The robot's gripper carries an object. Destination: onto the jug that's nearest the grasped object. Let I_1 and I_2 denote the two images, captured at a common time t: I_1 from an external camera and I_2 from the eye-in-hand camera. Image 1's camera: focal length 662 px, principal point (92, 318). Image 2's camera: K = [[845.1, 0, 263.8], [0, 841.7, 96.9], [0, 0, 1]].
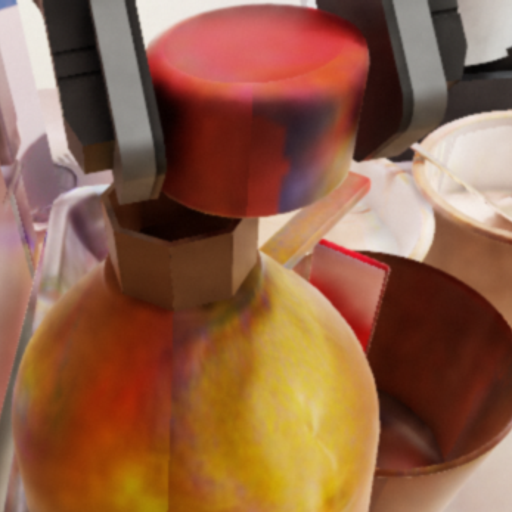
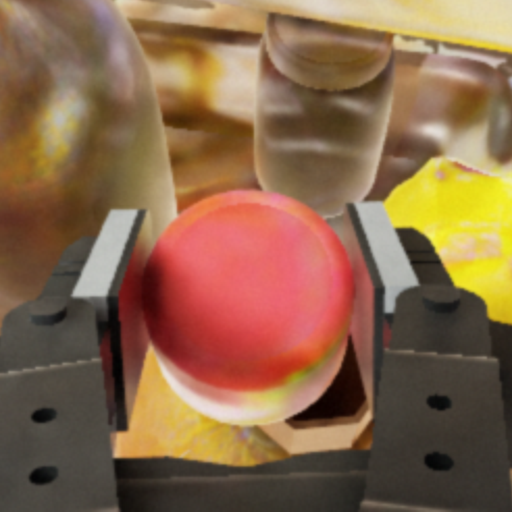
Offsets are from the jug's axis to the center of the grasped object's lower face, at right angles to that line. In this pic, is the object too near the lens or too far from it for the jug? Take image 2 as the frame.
Too far
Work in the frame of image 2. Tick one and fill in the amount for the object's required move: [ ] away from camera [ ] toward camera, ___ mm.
Toward camera, 1 mm
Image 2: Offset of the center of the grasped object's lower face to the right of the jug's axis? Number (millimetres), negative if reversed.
-13
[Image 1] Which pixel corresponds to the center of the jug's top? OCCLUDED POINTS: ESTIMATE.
(177, 195)
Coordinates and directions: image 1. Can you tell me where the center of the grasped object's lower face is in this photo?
(246, 161)
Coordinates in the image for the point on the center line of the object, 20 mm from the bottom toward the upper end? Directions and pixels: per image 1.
(250, 53)
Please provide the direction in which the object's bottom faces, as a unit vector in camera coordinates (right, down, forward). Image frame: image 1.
[0.13, 0.69, 0.71]
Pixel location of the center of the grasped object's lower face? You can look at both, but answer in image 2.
(250, 327)
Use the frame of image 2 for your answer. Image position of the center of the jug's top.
(316, 350)
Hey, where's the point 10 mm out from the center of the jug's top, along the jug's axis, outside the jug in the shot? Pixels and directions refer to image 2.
(319, 330)
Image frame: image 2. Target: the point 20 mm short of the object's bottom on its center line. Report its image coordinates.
(249, 282)
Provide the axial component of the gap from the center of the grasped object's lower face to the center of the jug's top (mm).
6 mm
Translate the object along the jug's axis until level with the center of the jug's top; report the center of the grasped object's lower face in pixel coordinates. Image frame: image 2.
(250, 340)
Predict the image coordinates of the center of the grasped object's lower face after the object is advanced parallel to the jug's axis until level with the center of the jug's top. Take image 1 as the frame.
(245, 189)
